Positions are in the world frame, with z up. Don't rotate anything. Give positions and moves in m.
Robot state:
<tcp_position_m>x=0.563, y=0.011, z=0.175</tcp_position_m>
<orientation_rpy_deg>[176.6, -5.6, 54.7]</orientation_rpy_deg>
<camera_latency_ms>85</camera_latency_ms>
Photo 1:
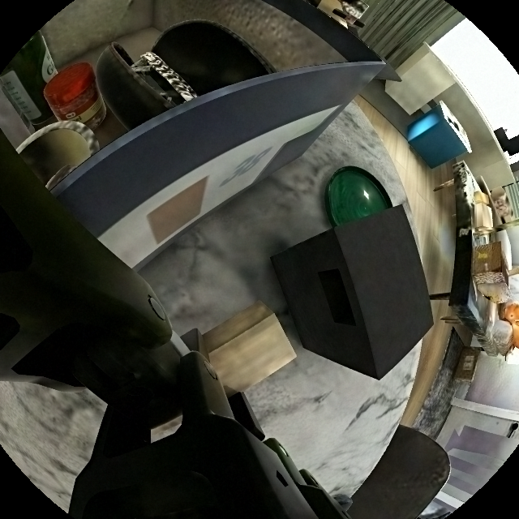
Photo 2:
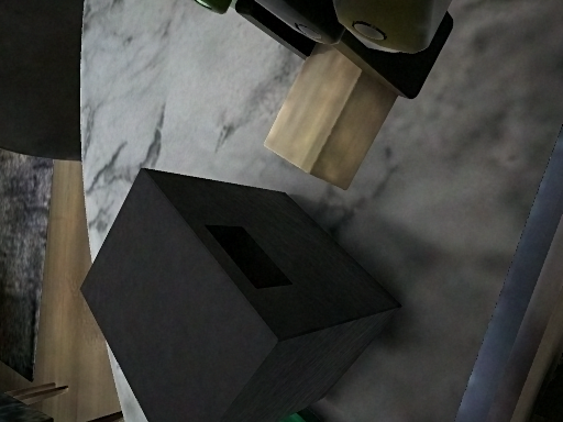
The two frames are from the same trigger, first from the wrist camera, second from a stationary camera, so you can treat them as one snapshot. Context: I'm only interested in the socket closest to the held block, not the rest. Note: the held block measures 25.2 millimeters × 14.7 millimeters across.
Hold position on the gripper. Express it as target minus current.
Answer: x=0.000, y=0.000, z=0.000
